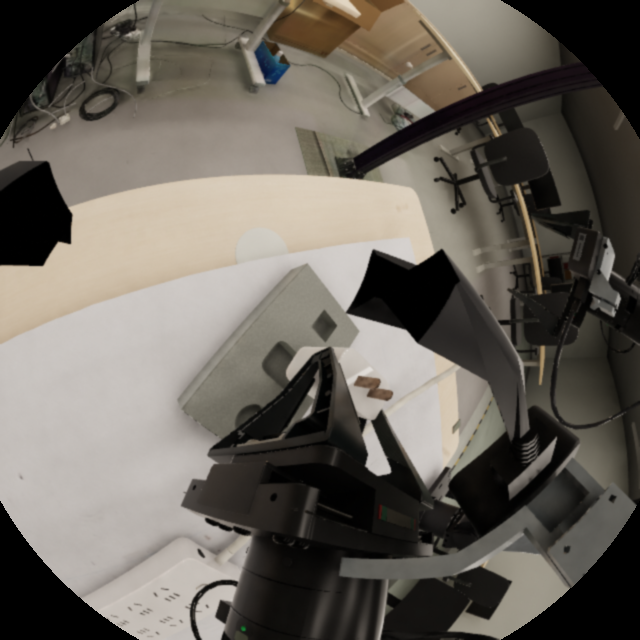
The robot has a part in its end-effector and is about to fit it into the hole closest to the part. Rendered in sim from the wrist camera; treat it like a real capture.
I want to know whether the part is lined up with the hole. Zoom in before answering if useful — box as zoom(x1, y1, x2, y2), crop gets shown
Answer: zoom(200, 250, 440, 490)
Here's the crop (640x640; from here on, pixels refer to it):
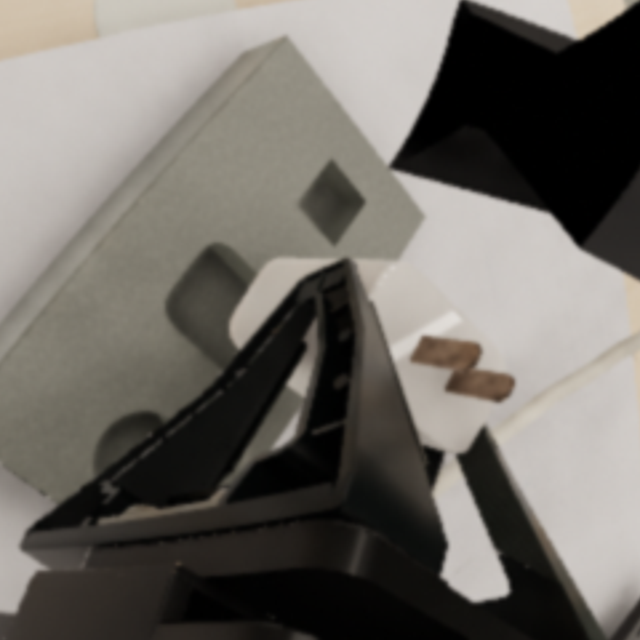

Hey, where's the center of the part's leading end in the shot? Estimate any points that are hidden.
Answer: [305, 340]

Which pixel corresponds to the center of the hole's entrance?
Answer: [242, 324]

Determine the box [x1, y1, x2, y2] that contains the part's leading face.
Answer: [227, 261, 373, 411]

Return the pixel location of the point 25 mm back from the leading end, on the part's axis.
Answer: [364, 351]

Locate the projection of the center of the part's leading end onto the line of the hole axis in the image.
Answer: [282, 334]

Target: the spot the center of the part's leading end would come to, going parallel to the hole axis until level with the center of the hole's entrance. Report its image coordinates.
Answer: [264, 330]

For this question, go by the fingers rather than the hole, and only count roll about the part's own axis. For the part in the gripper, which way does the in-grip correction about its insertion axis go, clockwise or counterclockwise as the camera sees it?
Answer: clockwise

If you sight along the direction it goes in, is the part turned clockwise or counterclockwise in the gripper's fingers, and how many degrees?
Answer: Counterclockwise, 5 degrees

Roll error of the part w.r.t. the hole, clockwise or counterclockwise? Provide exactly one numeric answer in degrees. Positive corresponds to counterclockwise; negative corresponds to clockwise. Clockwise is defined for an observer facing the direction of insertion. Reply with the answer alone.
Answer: 5

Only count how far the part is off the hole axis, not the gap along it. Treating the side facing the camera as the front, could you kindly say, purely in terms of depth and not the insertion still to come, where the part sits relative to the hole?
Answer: Behind it

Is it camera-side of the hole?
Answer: No.

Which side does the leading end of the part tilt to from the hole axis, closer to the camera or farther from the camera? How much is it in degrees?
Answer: 3° farther

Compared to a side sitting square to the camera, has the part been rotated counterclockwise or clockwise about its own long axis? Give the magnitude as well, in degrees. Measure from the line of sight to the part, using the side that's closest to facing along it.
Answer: 23° clockwise

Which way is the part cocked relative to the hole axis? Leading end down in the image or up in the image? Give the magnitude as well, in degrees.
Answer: 1° down
